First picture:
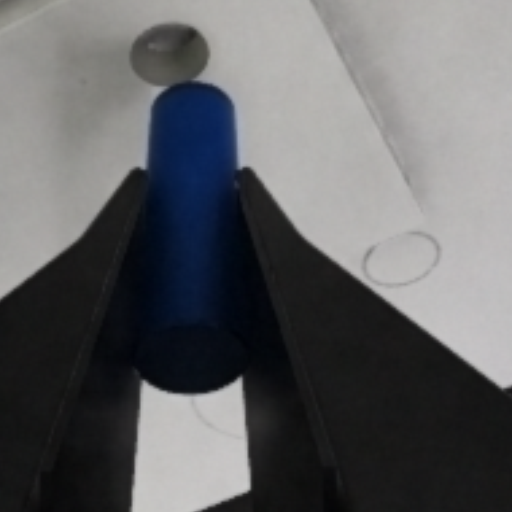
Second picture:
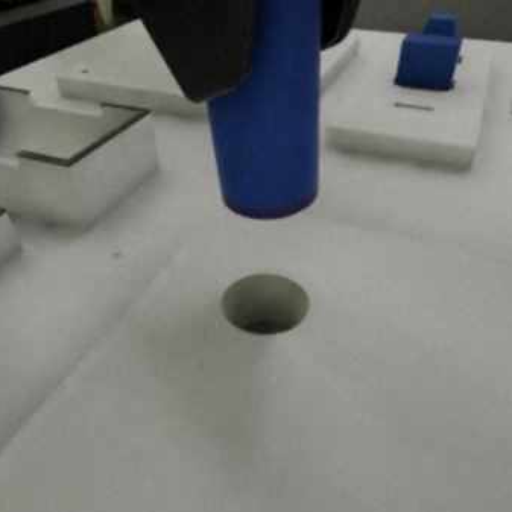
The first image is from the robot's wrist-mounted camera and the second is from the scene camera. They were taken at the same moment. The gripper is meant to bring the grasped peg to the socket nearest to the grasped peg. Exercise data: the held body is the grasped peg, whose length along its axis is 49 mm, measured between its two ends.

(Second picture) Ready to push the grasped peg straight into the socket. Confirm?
No. Swing the grasped peg's rear end 4 degrees right and 3 degrees to the far side, pivoting on its leading end. Move the grasped peg 0.7 mm left and 3.7 mm to the near side. Then slide it straight in.
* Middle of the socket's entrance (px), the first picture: [169, 56]
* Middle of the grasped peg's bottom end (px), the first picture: [192, 113]
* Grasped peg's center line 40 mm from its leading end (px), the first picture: [193, 299]
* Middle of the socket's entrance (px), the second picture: [265, 301]
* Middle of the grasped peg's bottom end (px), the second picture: [269, 192]
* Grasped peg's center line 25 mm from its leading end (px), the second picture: [258, 24]
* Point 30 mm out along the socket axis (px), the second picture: [265, 153]
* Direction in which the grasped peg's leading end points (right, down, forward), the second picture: [0.09, 0.68, 0.72]
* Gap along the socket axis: 21.4 mm
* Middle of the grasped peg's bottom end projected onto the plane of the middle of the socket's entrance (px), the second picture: [268, 289]
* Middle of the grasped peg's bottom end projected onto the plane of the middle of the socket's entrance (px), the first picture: [183, 46]
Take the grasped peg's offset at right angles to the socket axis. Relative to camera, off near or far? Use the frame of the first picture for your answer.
Near
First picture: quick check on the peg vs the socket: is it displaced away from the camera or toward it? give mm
toward the camera, 2.0 mm
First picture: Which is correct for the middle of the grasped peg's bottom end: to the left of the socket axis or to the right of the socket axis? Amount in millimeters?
Right, 3.1 mm
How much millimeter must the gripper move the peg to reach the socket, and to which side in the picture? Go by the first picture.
3.1 mm to the left
